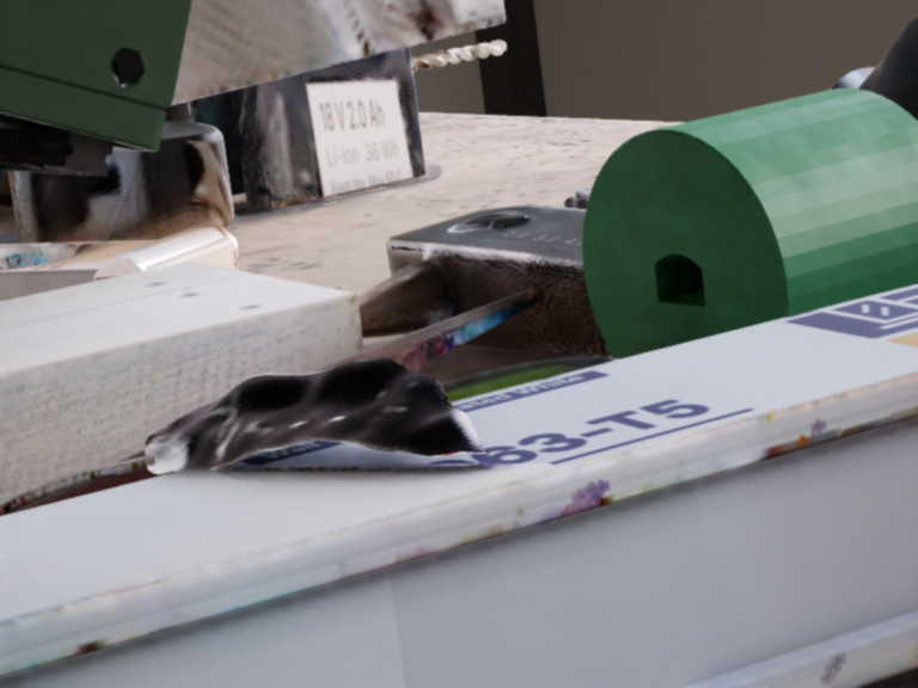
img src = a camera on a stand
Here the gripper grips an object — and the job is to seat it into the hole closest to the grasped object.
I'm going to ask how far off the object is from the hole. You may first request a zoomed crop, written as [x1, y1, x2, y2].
[340, 130, 760, 550]
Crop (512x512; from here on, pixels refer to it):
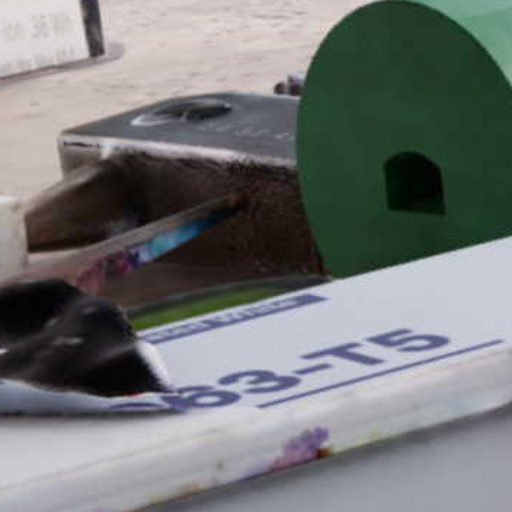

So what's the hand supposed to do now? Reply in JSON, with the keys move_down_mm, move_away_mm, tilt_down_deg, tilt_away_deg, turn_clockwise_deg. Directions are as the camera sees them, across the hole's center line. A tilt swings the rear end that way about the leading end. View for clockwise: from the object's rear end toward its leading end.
{"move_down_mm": 4.6, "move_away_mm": -6.9, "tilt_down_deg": -7, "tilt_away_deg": -2, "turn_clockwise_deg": 0}

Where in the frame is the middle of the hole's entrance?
(413, 182)

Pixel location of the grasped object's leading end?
(243, 198)

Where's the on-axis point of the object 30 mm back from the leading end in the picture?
(98, 262)

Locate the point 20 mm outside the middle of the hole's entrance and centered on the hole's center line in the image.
(320, 207)

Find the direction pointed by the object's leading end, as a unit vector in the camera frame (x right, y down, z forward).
[0.76, -0.34, 0.55]

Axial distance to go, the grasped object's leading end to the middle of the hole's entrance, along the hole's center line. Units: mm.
29 mm

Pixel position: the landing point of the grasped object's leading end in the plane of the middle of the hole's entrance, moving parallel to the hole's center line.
(379, 161)

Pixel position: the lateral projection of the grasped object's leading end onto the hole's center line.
(277, 219)
